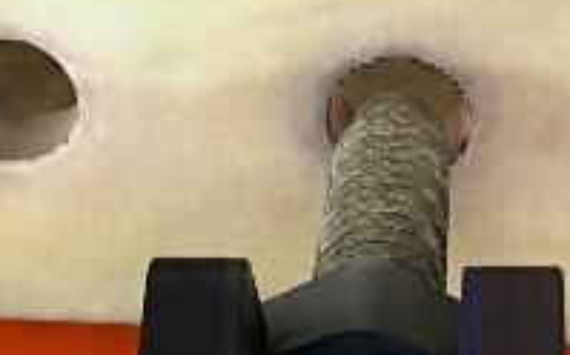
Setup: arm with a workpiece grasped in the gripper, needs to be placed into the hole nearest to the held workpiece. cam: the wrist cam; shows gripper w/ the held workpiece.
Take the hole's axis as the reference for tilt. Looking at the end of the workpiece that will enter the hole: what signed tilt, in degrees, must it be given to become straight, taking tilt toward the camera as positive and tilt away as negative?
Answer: 2.2°
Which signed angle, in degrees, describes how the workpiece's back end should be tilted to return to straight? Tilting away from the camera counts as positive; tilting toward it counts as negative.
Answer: +2.2°
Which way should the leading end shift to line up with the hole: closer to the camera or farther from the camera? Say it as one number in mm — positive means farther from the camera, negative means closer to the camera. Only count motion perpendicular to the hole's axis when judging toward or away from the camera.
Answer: 0.4
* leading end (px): (395, 125)
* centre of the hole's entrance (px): (398, 120)
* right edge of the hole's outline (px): (468, 129)
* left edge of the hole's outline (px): (328, 112)
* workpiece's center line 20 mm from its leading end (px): (385, 225)
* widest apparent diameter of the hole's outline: 140 px
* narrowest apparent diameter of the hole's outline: 122 px
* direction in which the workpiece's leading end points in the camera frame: [0.05, -0.37, 0.93]
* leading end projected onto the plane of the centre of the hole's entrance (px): (396, 117)
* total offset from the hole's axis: 0.5 mm
